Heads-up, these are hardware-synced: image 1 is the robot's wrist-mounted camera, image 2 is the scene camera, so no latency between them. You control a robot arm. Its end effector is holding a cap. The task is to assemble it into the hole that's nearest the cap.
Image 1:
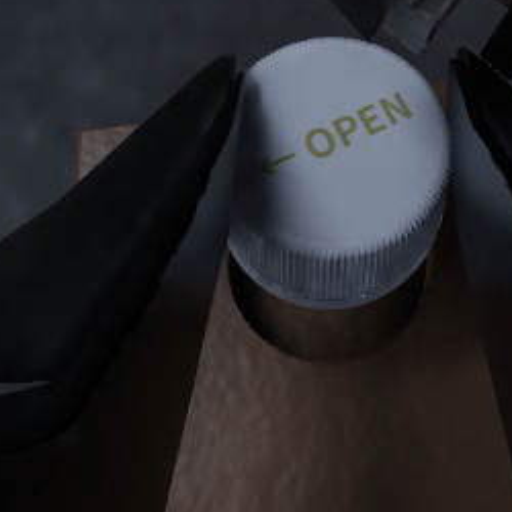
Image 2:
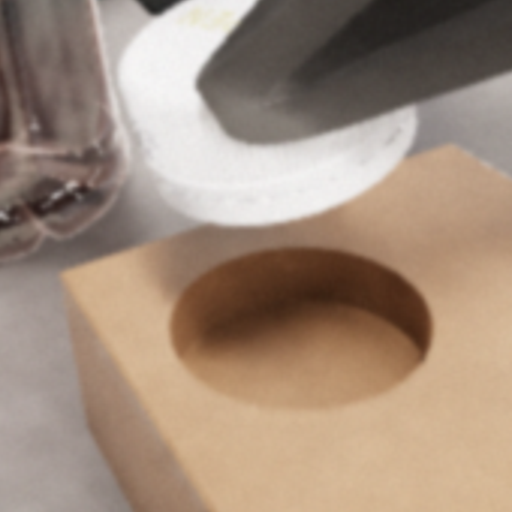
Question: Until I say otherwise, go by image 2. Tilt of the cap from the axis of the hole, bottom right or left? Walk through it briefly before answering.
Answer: Bottom at (281, 143)
10 mm back along its center line: (259, 68)
If it were straight, that would be at (276, 62)
The difference has a component of 17.6 px left
At about 9.3 px/mm, that's 17.6 / 9.3 = 1.9 mm
Its back end leans asin(1.9 / 10) = 11° that way, so its bottom points right
Answer: Right
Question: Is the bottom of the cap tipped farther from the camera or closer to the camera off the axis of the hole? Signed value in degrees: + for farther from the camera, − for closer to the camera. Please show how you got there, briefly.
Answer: If it were straight, the cap would be seen about 62° from end-on
It's seen about 58° from end-on
Its back end leans 62 - 58 = 4° closer to the camera, so its bottom points farther from the camera
Answer: 4
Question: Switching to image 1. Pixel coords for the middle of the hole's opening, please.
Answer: (329, 242)
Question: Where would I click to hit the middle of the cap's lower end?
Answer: (331, 192)
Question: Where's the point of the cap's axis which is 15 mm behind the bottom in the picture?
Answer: (334, 134)
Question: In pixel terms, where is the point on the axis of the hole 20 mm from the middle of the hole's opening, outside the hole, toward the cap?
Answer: (333, 210)
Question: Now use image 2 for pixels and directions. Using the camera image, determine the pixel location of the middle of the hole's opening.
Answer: (297, 319)
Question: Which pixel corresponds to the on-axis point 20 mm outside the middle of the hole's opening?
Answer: (290, 182)
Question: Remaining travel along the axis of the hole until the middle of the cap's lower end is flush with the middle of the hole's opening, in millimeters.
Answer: 25.6 mm
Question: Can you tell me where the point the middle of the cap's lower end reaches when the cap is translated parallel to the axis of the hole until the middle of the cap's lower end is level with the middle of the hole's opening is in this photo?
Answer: (291, 323)
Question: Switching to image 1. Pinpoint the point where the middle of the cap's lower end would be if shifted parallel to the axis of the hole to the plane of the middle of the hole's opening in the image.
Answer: (326, 235)
